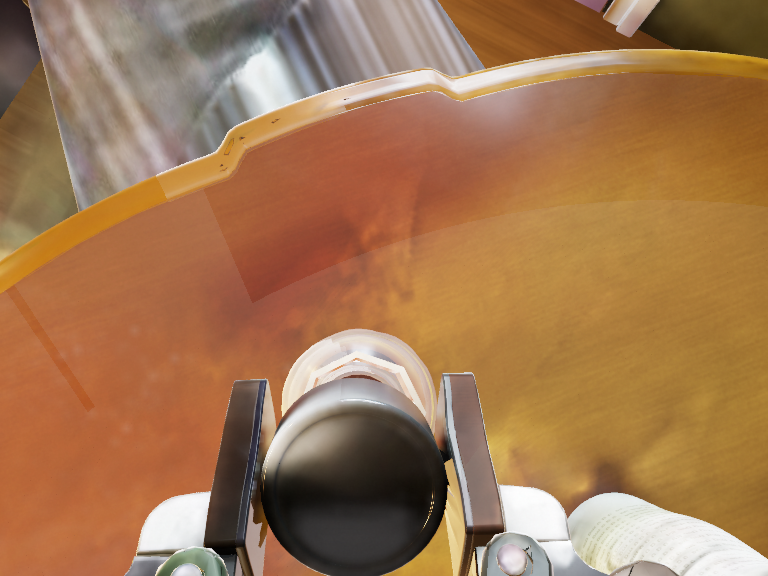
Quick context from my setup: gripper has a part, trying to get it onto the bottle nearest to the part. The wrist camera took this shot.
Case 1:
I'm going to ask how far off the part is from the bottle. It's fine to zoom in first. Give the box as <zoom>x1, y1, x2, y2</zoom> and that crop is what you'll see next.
<zoom>140, 236, 480, 576</zoom>
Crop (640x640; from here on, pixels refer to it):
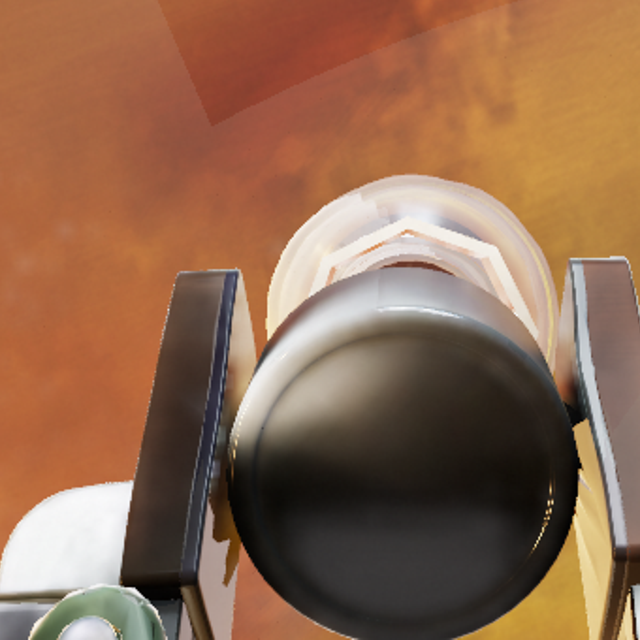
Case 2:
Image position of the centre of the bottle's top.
(413, 340)
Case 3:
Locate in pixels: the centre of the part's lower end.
(402, 416)
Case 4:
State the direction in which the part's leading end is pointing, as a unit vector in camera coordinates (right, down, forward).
[-0.06, -0.11, 0.99]
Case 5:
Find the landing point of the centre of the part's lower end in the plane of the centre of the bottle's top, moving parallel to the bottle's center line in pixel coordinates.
(402, 409)
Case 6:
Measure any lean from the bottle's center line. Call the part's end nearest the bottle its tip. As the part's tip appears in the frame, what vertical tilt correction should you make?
Tip tilted down
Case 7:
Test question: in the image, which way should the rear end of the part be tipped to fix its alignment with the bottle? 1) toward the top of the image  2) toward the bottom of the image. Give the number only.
1
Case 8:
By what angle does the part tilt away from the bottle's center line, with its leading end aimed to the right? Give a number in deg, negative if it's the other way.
0
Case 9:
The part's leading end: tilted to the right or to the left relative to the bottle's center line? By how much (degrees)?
0°
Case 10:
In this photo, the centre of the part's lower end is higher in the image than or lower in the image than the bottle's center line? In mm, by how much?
lower, 8 mm
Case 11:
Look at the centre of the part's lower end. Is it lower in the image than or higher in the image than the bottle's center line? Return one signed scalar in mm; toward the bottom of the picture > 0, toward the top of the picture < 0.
8
